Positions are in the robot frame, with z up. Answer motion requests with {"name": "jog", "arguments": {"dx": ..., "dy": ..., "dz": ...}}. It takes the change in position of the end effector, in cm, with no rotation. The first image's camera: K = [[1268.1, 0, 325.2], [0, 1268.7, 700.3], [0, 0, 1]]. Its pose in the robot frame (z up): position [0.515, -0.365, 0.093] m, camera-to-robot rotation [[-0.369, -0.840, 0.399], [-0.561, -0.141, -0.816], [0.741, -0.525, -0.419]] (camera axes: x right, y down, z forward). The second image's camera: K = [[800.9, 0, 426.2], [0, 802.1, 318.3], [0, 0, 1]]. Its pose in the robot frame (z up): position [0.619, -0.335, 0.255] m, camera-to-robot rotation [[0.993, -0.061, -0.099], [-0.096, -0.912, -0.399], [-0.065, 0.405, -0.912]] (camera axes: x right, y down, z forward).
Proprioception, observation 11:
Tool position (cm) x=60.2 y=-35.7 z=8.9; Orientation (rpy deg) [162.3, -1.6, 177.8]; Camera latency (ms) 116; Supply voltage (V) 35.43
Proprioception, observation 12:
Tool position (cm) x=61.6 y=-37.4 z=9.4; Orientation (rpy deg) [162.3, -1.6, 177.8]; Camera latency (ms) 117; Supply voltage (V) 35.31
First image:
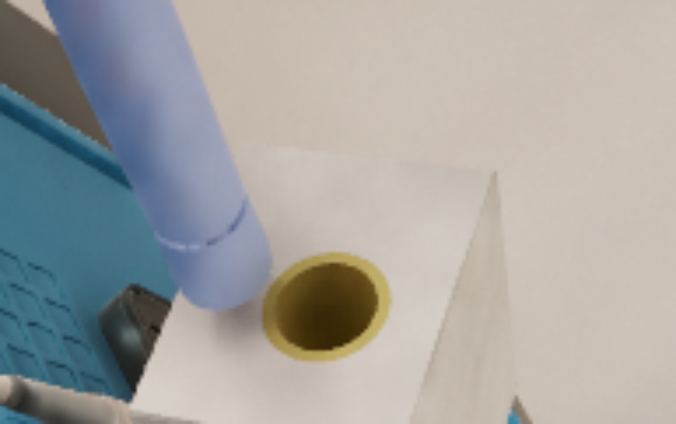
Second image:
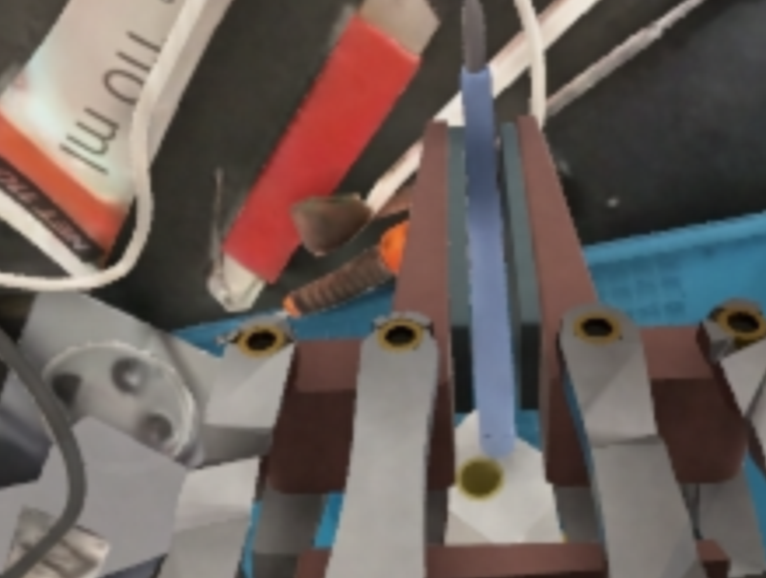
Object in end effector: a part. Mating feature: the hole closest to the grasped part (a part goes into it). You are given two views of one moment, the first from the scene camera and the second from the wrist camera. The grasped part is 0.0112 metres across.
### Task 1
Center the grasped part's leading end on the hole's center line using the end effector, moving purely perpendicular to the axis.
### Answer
{"name": "jog", "arguments": {"dx": -0.6, "dy": -0.4, "dz": 0.8}}
